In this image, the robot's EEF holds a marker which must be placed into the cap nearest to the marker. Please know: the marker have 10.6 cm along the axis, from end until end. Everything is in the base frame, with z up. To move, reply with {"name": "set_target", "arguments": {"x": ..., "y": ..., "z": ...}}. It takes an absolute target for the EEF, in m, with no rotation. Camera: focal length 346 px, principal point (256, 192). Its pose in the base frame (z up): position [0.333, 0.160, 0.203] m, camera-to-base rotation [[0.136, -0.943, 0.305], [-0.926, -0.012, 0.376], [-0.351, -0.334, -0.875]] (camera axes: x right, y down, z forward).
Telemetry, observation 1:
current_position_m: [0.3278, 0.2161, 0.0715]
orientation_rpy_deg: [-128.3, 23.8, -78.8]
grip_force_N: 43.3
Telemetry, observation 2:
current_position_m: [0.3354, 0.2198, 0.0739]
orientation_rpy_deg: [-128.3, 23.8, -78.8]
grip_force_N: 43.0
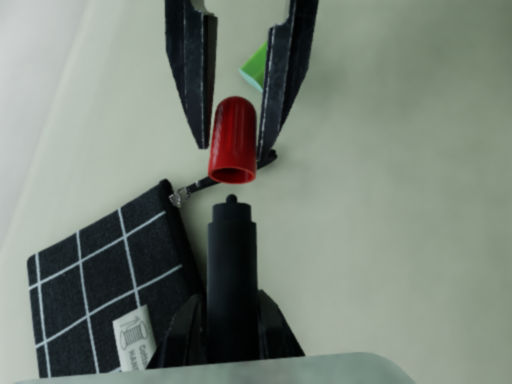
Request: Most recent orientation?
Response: [-128.3, 23.8, -78.8]
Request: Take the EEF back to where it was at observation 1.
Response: {"name": "set_target", "arguments": {"x": 0.3278, "y": 0.2161, "z": 0.0715}}
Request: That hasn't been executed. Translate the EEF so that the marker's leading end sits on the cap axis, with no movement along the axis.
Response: {"name": "set_target", "arguments": {"x": 0.3354, "y": 0.2200, "z": 0.0741}}
